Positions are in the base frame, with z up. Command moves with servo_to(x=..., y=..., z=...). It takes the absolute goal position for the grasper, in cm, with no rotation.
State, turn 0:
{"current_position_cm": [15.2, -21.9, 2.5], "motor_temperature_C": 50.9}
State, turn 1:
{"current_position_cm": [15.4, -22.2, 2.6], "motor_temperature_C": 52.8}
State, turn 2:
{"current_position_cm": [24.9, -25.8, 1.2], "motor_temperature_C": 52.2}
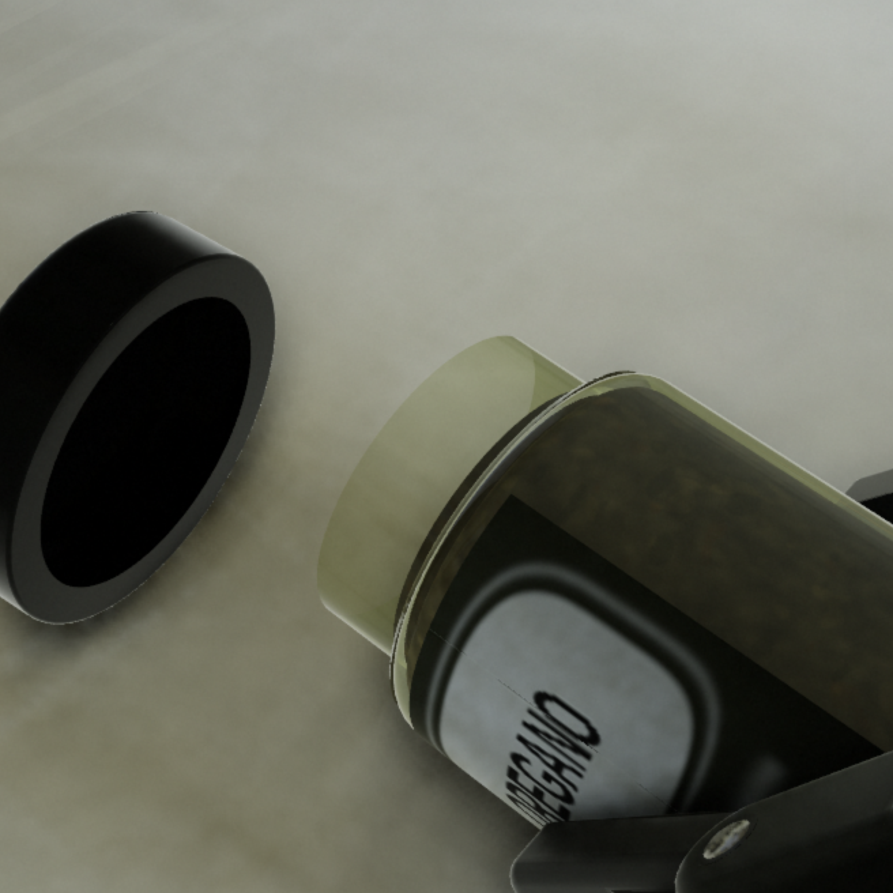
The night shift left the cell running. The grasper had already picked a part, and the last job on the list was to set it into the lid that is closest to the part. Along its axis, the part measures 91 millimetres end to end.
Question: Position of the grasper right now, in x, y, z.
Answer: [24.9, -25.8, 1.2]
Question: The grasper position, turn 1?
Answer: [15.4, -22.2, 2.6]
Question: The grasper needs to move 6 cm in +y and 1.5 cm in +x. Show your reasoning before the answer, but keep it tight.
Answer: Now at [24.9, -25.8, 1.2]
Move by [1.5, 6.0, 0.0]
x: 24.9 + 1.5 = 26.4
y: -25.8 + 6.0 = -19.8
z: 1.2 + 0.0 = 1.2
So: servo_to(x=26.4, y=-19.8, z=1.2)
